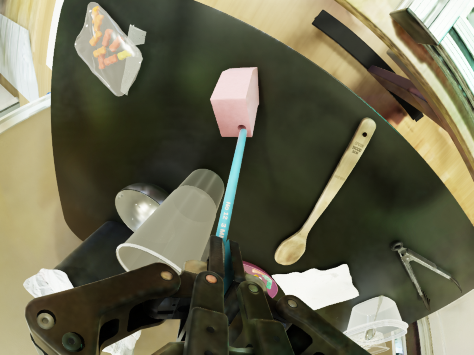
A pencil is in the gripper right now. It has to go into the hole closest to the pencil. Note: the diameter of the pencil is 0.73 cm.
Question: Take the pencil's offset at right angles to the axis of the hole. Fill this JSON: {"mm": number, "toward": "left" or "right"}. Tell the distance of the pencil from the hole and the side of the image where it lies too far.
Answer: {"mm": 2.4, "toward": "right"}
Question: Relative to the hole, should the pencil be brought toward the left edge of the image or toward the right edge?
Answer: It should be brought toward the left edge.
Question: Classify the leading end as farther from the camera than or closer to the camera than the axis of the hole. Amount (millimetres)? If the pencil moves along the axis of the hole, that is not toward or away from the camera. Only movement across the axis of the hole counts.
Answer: 0.5 mm closer
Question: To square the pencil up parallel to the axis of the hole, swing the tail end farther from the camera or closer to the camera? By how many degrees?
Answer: 10 deg farther
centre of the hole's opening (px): (241, 128)
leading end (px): (243, 131)
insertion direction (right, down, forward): [0.17, -0.83, 0.53]
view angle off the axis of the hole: 45 deg
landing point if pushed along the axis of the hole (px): (244, 128)
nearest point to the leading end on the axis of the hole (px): (241, 131)
